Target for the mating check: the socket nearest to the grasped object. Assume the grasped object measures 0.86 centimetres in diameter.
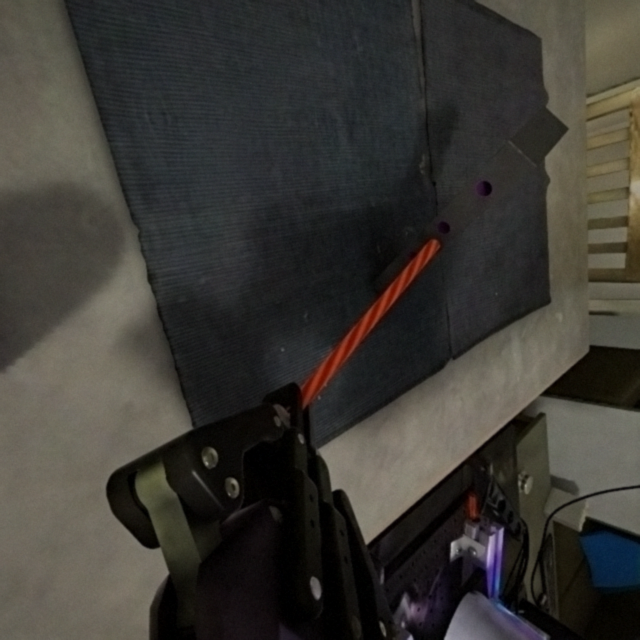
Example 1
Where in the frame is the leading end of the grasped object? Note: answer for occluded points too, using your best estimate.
(434, 244)
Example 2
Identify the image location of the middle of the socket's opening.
(443, 227)
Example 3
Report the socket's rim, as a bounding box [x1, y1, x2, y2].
[437, 221, 450, 233]
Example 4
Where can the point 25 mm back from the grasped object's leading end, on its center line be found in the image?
(418, 262)
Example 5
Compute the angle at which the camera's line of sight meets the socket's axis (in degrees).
40
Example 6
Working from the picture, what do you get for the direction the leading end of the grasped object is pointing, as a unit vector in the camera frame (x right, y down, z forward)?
[0.61, -0.63, 0.48]
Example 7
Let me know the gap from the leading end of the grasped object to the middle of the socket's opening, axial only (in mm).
15.5
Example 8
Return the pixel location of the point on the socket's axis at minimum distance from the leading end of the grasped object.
(433, 238)
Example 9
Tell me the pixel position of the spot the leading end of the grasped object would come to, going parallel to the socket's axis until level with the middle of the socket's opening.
(444, 233)
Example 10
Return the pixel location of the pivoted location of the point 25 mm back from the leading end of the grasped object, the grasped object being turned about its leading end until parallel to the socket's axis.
(417, 262)
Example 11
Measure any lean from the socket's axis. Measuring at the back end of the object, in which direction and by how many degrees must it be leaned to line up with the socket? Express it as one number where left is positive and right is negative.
+2°
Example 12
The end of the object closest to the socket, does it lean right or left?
It leans left.
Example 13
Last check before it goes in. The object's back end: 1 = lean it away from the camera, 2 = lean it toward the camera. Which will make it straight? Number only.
1
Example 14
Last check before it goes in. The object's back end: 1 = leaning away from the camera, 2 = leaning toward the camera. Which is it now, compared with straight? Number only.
2
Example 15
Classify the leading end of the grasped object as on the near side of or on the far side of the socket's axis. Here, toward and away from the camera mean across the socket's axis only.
Far side
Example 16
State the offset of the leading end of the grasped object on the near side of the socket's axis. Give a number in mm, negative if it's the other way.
-3.3
